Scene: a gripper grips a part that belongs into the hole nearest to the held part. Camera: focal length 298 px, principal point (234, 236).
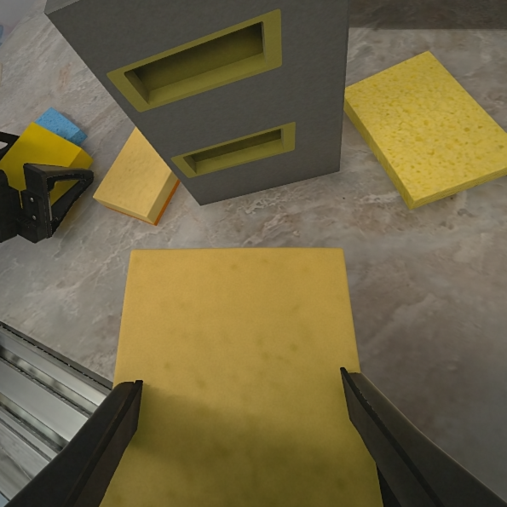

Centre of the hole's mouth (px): (198, 68)
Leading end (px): (236, 258)
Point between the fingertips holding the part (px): (237, 371)
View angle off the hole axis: 35.7°
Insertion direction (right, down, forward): [-0.11, -0.90, 0.42]
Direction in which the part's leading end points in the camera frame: [-0.01, -0.90, 0.43]
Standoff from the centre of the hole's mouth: 102.7 mm
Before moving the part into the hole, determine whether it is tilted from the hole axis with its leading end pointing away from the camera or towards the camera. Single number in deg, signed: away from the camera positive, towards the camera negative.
0.9
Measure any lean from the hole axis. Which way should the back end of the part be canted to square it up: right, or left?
It should be canted right.
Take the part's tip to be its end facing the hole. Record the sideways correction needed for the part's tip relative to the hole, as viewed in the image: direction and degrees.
Left, 5.6°
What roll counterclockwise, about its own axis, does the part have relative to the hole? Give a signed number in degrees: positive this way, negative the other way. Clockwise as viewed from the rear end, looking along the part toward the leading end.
-15.8
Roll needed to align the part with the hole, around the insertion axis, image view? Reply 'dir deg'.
ccw 15.8
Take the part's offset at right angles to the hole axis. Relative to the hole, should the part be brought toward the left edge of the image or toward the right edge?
It should be brought toward the left edge.
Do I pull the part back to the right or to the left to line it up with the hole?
left
